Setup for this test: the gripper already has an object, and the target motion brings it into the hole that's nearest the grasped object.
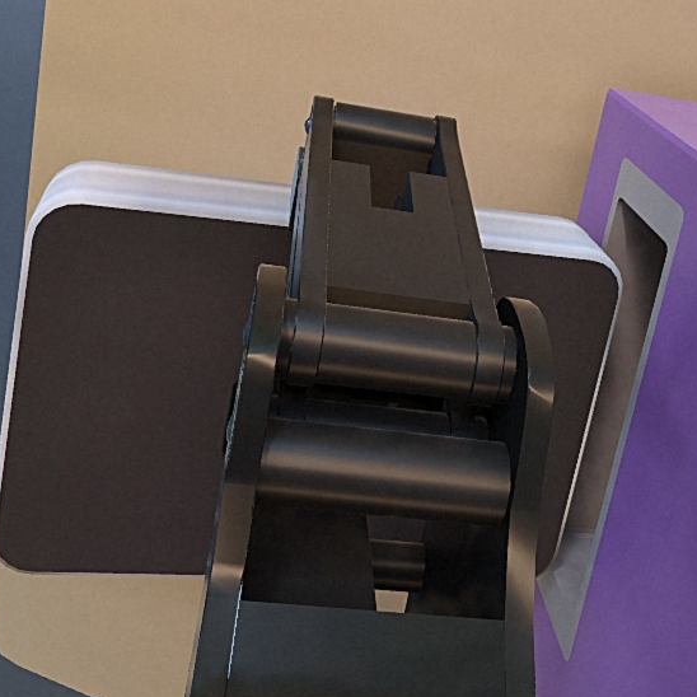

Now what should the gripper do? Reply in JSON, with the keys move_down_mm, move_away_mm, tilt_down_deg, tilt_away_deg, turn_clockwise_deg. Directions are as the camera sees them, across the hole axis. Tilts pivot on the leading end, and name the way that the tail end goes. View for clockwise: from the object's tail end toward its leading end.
{"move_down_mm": 0.0, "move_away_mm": -7.9, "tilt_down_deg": -1, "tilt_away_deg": 2, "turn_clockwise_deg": 0}
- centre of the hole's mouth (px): (596, 402)
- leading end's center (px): (573, 400)
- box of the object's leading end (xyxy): [525, 233, 630, 574]
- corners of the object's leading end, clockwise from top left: (591, 233), (630, 274), (555, 574), (525, 509)
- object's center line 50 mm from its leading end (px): (279, 379)
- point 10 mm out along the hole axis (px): (538, 397)

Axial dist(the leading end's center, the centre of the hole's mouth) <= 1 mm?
yes
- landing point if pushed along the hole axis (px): (578, 401)
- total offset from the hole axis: 7.9 mm
